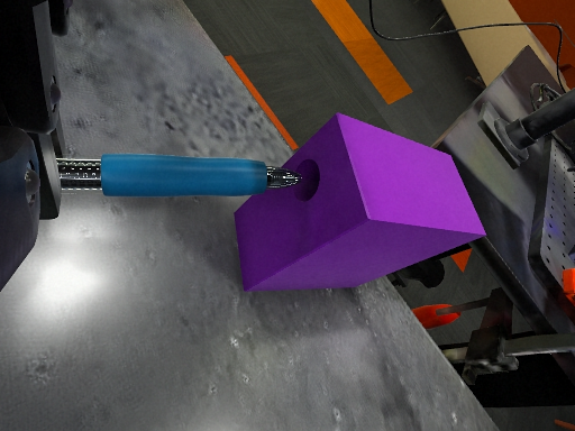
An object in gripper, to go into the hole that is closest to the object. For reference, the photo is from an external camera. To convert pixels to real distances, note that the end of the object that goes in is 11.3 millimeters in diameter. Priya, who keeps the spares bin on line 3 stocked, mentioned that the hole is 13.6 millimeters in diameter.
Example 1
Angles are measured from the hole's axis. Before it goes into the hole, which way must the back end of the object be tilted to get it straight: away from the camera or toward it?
The back end must be tilted 12° toward the camera.

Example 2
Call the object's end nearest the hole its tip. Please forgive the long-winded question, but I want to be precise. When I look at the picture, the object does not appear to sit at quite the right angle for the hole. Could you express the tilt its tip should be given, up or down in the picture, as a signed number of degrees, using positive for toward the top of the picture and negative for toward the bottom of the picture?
-10°

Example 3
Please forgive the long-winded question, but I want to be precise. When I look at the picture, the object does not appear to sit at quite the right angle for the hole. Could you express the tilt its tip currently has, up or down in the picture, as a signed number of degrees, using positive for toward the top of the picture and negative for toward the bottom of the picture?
+10°

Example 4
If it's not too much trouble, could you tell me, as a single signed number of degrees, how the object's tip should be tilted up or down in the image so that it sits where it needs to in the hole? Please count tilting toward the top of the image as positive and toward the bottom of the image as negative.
-10°
